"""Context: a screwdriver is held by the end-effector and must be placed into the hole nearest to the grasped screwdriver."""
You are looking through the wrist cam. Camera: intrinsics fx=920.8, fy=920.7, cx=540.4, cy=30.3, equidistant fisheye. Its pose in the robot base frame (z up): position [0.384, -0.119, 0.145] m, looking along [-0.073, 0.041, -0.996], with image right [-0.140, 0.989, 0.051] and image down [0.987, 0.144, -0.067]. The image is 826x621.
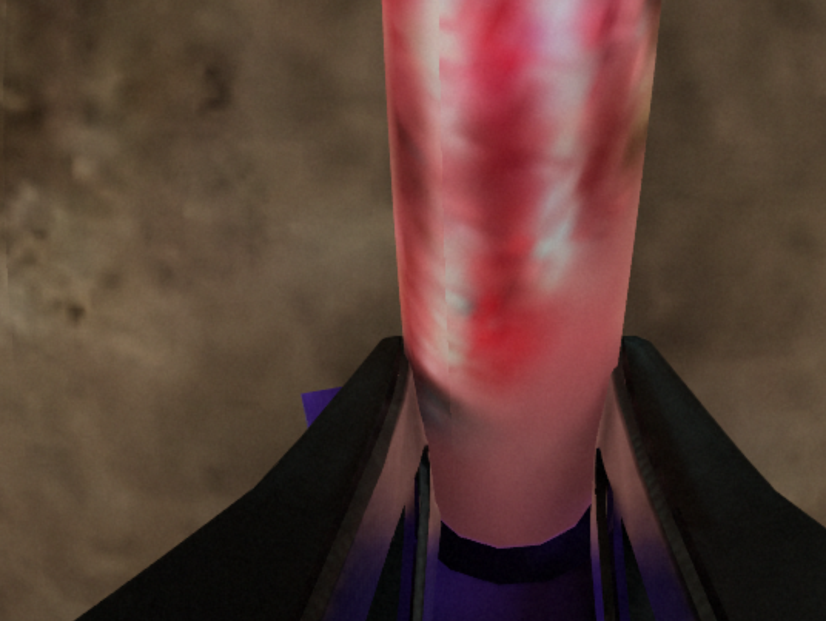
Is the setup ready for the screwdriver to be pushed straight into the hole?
Yes. It's lined up and straight, so guide it straight in.
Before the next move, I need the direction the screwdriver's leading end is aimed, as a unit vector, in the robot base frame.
[0.85, 0.11, -0.52]
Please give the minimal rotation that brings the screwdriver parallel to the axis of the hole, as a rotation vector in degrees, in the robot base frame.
[0, -1, -1]
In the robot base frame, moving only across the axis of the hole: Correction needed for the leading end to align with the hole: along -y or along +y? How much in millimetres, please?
+y, 0.4 mm
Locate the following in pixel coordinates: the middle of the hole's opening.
x=511, y=494
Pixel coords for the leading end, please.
x=508, y=483
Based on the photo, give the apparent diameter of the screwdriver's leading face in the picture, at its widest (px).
169 px
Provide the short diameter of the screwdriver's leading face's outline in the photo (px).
131 px
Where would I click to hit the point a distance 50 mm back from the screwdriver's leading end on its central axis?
x=518, y=146
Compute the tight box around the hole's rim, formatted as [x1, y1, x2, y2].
[403, 416, 617, 583]
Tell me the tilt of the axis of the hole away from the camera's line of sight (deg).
35°
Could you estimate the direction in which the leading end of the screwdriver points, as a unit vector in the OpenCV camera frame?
[-0.04, 0.89, 0.46]
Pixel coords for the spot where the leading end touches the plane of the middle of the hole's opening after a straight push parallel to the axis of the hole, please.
x=508, y=493
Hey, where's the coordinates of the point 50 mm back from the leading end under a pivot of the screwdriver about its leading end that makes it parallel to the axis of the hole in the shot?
x=528, y=142
